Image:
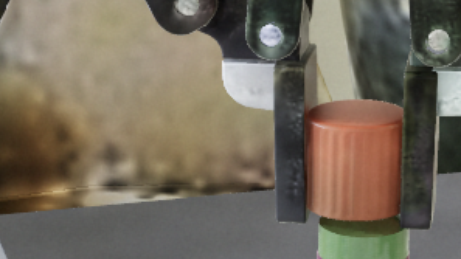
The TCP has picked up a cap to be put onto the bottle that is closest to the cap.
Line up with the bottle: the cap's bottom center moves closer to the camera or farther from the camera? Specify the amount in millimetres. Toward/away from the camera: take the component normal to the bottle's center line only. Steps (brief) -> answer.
Bottom at (356, 203), bottle at (364, 221)
Gap along the axis ≈ 2.8 mm
Pushed straight on, it lands at (356, 215)
Its miss has a component of 5.8 px farther from the camera
Scale that way ≈ 1.52 px/mm
Offset = 5.8 / 1.52 = 3.8 mm
=> 3.8 mm closer
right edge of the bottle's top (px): (409, 221)
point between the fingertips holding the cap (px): (358, 211)
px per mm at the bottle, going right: 4.4
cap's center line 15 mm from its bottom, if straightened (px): (357, 141)
